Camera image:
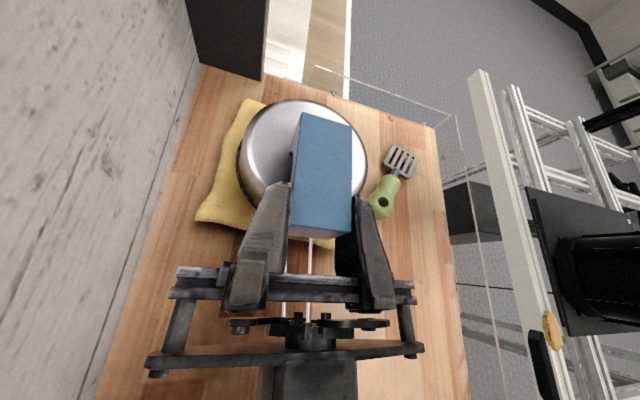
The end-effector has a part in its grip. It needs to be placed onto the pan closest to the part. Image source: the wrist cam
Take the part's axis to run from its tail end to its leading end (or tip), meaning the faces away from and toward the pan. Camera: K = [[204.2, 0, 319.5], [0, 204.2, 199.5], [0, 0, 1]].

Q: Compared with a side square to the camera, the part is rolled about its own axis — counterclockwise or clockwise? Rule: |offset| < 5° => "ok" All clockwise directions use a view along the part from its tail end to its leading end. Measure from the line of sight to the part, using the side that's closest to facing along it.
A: Counterclockwise

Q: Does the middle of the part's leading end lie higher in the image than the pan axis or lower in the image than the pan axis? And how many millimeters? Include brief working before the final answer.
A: Leading end at [308, 188], pan at [312, 150]
Gap along the axis ≈ 1.4 mm
Pushed straight on, it lands at [308, 189]
Its miss has a component of 39.4 px toward the bottom of the picture
Scale that way ≈ 1.39 px/mm
Offset = 39.4 / 1.39 = 28.3 mm
=> 28.3 mm lower

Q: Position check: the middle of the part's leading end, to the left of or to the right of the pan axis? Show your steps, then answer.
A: Leading end at [308, 188], pan at [312, 150]
Gap along the axis ≈ 1.4 mm
Pushed straight on, it lands at [308, 189]
Its miss has a component of 3.9 px left
Scale that way ≈ 1.48 px/mm
Offset = 3.9 / 1.48 = 2.6 mm
=> Left

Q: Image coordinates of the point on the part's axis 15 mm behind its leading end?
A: [316, 179]

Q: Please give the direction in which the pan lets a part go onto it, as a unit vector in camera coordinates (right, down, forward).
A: [-0.32, 0.28, 0.90]

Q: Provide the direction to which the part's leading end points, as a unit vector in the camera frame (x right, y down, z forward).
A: [-0.33, 0.29, 0.90]

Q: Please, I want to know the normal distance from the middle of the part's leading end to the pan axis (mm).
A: 28.5
